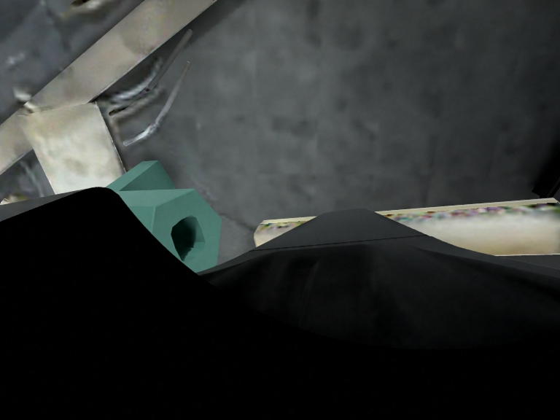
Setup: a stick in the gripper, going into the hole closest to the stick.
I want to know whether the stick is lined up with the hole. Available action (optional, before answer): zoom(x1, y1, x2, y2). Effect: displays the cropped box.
zoom(110, 140, 280, 310)
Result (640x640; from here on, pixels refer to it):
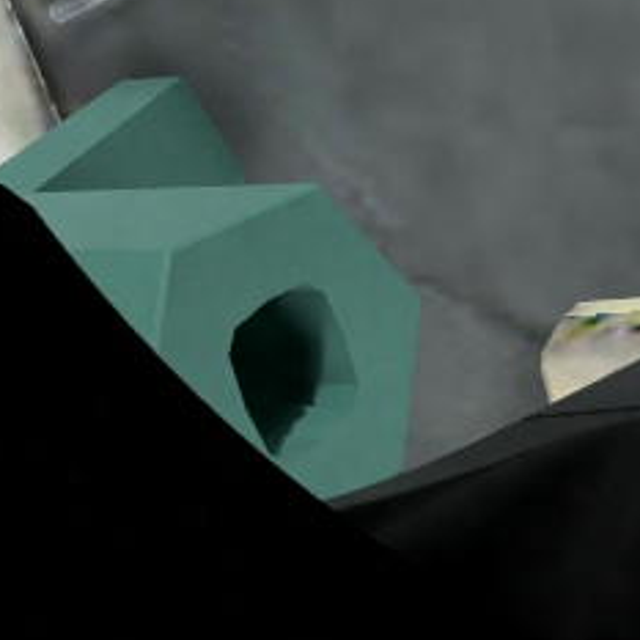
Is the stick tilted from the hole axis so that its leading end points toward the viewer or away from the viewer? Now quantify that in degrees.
9° toward
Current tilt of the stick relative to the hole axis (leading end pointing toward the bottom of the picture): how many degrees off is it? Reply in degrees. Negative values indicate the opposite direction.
6
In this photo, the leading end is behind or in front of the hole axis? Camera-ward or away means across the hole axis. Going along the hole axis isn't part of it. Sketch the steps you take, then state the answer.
Leading end at (566, 380), hole at (297, 372)
Gap along the axis ≈ 21.3 mm
Pushed straight in, it lands at (368, 364)
Its miss has a component of 69.5 px away from the viewer
Scale that way ≈ 9.03 px/mm
Offset = 69.5 / 9.03 = 7.7 mm
Final answer: behind
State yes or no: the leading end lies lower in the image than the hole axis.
no
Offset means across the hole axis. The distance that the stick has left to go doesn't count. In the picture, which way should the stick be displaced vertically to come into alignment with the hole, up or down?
Down
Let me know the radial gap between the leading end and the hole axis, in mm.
7.8
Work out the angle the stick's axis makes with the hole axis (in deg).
11
